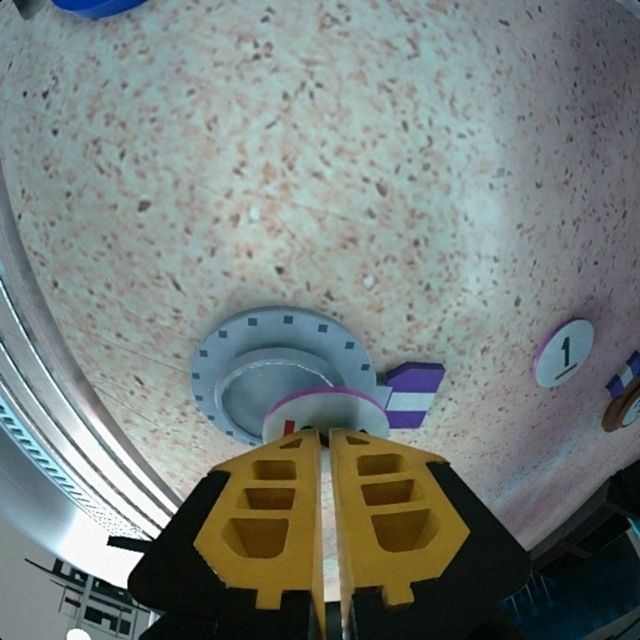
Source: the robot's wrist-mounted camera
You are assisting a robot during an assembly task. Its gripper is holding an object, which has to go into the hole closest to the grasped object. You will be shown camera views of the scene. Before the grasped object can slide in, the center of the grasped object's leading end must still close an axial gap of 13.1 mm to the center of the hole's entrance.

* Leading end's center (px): x=325, y=431
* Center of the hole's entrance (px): x=280, y=410
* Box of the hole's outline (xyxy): [223, 364, 339, 445]
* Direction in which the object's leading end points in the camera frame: [-0.04, -0.49, 0.87]
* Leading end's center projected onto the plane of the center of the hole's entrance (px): x=323, y=403
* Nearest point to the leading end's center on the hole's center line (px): x=279, y=438

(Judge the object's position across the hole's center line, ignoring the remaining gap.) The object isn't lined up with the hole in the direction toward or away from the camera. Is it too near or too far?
Too near

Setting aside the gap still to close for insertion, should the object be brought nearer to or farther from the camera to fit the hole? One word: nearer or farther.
farther

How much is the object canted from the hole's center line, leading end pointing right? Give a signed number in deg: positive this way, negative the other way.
+1

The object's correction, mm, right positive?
-15.2 mm
